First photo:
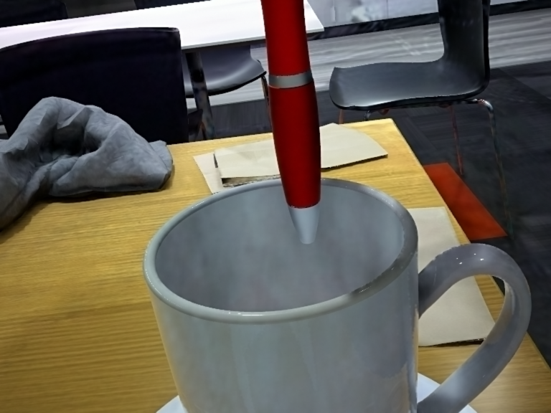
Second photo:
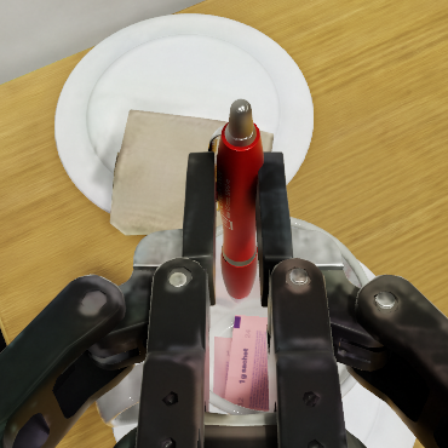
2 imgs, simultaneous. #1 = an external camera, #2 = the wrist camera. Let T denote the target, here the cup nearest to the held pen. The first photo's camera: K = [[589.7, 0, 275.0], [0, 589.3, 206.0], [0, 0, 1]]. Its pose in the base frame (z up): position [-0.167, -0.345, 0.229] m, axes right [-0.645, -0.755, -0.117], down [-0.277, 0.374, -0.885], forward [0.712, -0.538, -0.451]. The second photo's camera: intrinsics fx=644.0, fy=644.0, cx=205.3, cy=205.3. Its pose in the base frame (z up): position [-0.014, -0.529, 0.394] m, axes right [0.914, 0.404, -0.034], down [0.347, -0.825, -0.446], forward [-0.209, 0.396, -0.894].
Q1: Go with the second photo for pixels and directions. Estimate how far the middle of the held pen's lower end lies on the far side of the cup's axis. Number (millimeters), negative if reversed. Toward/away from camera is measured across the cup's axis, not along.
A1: +2
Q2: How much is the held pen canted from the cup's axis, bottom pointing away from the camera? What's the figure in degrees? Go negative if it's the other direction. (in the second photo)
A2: -1
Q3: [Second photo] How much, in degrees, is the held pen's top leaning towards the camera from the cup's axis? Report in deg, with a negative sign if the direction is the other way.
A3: -1
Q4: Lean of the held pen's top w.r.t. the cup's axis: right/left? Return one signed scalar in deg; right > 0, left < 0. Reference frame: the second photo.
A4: -1
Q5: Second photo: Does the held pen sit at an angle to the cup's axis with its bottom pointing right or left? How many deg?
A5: 1° right
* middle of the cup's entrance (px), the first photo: (277, 233)
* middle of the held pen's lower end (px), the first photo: (307, 241)
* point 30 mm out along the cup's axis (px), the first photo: (266, 149)
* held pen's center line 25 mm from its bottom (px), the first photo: (300, 169)
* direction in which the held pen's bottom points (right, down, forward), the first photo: [0.12, 0.88, 0.46]
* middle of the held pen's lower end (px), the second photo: (238, 298)
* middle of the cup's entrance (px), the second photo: (269, 309)
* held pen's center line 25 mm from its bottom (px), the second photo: (239, 277)
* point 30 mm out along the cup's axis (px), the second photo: (274, 285)
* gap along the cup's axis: 2 mm
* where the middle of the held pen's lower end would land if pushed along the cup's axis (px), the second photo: (238, 300)
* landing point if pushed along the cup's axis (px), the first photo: (308, 245)
